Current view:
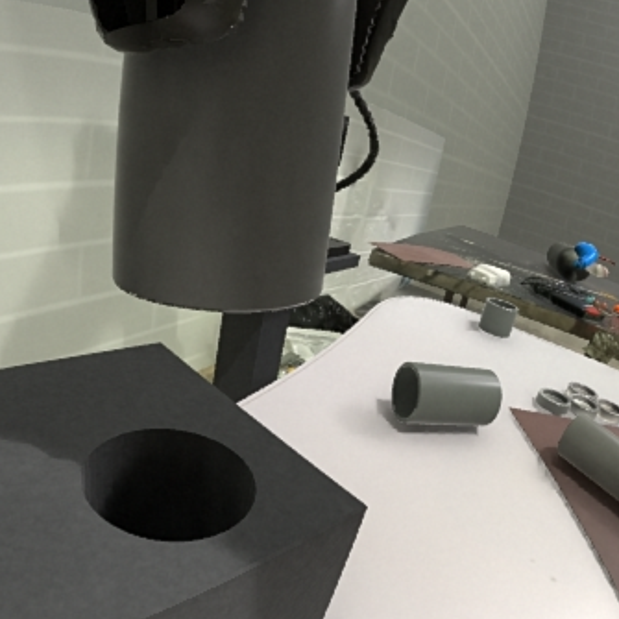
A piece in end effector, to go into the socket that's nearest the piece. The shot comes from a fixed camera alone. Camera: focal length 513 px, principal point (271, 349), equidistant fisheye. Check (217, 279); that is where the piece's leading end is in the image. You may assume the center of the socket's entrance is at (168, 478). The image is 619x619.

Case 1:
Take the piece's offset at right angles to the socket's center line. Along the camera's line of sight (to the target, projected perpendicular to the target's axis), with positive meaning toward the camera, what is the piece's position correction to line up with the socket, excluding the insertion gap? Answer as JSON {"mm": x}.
{"mm": -3.0}

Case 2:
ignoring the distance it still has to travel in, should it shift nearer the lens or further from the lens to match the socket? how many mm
further from the lens, 3.0 mm

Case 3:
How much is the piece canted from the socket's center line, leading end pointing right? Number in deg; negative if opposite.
+4.0

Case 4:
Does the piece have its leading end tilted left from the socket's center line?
no

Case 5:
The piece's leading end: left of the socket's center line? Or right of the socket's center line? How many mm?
right, 3.6 mm

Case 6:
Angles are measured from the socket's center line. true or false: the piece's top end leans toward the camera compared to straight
false

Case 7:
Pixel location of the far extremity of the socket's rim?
(175, 429)

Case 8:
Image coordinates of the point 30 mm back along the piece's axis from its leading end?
(239, 35)

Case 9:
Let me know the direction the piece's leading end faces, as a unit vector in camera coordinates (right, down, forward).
[-0.10, 0.92, 0.38]

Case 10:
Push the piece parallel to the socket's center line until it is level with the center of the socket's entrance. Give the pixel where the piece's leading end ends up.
(190, 492)

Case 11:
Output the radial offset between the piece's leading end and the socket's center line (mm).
4.7 mm
